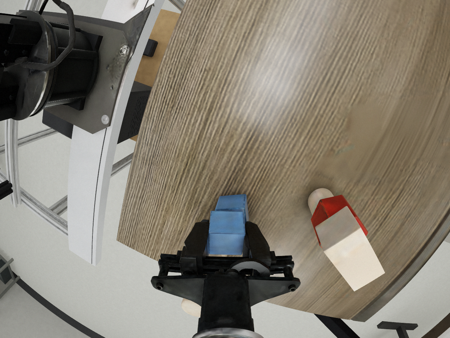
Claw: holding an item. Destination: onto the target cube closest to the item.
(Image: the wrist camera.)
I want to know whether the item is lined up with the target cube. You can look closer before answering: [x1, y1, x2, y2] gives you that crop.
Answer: [160, 180, 260, 280]
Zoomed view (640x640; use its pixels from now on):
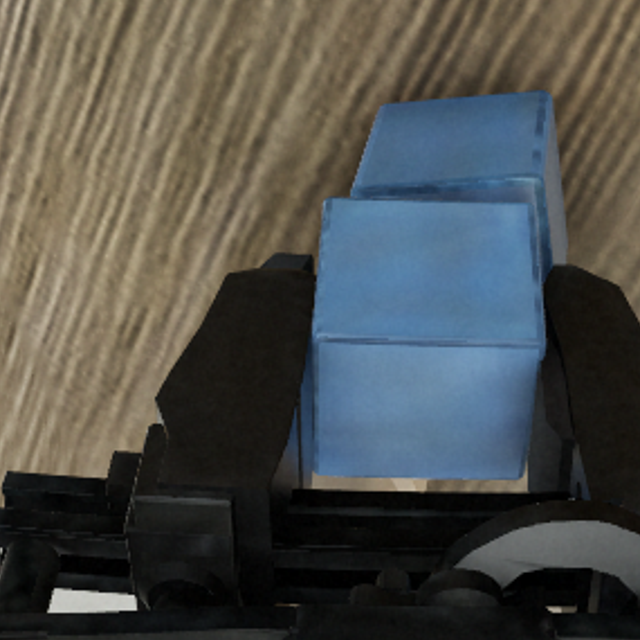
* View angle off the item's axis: 45 degrees
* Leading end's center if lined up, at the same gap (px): (452, 298)
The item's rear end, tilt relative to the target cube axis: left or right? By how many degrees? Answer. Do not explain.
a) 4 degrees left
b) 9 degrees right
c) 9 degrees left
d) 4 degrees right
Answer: b
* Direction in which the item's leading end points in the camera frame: [0.01, -0.53, 0.85]
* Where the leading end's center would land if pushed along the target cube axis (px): (430, 246)
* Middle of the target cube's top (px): (457, 271)
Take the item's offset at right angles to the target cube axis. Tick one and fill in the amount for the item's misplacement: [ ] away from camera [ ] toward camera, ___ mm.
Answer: Toward camera, 3 mm
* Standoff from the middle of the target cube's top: 7 mm
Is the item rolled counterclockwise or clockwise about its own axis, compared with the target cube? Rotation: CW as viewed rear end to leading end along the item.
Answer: Clockwise
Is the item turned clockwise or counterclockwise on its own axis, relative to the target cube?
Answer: Clockwise
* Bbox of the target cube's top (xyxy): [346, 176, 564, 356]
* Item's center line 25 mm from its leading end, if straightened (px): (400, 377)
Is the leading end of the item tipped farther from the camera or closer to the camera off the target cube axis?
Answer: Closer
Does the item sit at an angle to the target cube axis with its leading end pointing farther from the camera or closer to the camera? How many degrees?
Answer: Closer, 10 degrees
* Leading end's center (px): (424, 272)
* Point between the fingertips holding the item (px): (425, 328)
